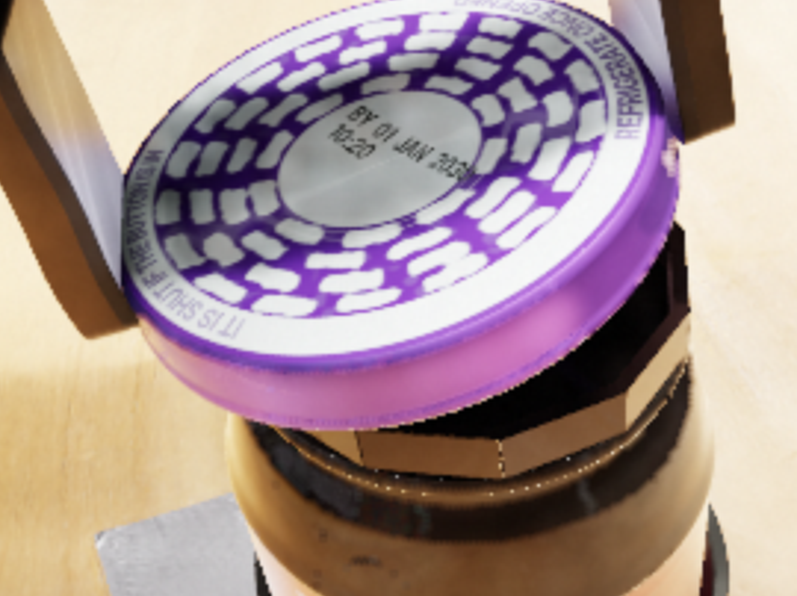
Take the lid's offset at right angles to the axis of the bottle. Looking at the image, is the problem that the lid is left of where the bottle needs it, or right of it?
It's left of it.
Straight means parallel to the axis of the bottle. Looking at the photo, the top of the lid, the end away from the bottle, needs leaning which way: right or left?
right
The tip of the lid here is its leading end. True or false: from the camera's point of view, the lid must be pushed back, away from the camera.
True
